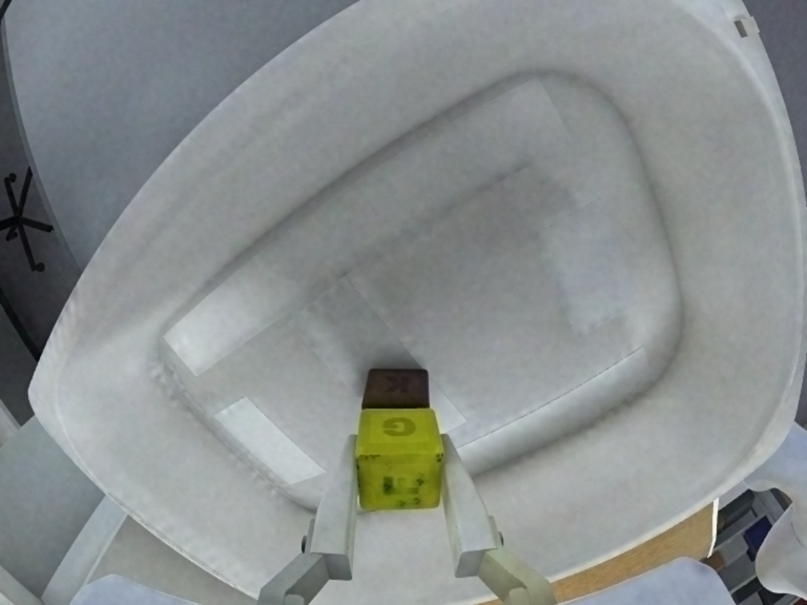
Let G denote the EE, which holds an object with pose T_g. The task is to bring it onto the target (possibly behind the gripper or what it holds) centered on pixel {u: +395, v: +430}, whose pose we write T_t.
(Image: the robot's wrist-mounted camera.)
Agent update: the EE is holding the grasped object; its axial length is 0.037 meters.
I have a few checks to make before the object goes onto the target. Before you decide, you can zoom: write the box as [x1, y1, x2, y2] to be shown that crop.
[300, 340, 470, 510]
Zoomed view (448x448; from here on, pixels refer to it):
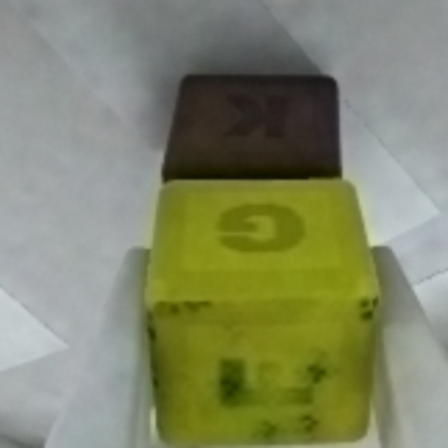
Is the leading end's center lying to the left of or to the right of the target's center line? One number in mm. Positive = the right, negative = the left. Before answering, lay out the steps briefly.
Leading end at [257, 253], target at [252, 236]
Gap along the axis ≈ 12.6 mm
Pushed straight on, it lands at [260, 210]
Its miss has a component of 6.1 px to the right
Scale that way ≈ 4.86 px/mm
Offset = 6.1 / 4.86 = 1.3 mm
So: 1.3
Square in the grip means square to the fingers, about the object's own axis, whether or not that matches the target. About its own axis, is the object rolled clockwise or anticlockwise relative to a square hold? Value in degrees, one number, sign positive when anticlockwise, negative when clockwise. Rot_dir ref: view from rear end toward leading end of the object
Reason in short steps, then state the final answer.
Across its leading end, its midline runs from [164, 254] to [349, 251]
Square in the fingers, that would run from [164, 253] to [349, 252]
So it's rolled about 1° anticlockwise
So: 1
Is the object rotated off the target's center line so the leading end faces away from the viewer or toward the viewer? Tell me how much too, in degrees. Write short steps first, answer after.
Leading end at [257, 253]
30 mm back along its center line: [262, 354]
If it were straight, that would be at [249, 374]
The difference has a component of 18.6 px toward the viewer
At about 3.48 px/mm, that's 18.6 / 3.48 = 5.3 mm
Its rear end leans asin(5.3 / 30) = 10° that way, so its leading end points away from the viewer
So: Away, 10°
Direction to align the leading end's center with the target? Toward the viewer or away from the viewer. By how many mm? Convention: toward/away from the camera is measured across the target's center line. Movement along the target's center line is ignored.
Away, 7.8 mm
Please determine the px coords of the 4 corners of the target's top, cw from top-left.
[162, 171], [339, 175], [333, 293], [174, 289]
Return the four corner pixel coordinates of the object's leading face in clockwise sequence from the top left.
[160, 176], [353, 174], [345, 320], [168, 323]
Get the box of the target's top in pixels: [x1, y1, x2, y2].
[162, 171, 339, 293]
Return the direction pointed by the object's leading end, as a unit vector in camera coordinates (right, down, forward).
[-0.04, -0.24, 0.97]
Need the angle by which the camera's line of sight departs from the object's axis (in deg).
35°
